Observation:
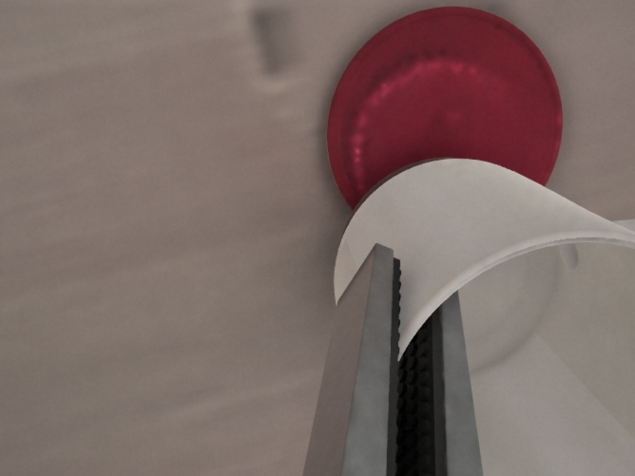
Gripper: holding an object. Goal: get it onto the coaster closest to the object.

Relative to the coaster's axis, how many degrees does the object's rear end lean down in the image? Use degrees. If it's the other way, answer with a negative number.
0

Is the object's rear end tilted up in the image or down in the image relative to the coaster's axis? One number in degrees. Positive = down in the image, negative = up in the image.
0

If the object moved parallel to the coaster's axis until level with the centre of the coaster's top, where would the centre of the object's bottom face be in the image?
[430, 249]

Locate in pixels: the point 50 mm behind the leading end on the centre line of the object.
[482, 312]

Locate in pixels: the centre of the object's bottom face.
[439, 259]

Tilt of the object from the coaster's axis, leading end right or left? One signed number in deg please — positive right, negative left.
+1

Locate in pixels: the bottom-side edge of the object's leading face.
[436, 353]

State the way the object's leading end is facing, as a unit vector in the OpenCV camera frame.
[-0.16, -0.33, 0.93]

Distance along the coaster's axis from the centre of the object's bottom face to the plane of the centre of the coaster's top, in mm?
12.3 mm

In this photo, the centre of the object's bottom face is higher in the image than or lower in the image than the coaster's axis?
lower

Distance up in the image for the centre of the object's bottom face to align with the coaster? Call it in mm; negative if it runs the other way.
+42.9

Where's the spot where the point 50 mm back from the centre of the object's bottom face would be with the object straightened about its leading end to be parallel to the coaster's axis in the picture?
[484, 312]

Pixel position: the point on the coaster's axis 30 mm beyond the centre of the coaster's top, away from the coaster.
[474, 150]

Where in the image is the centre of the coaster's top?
[448, 136]
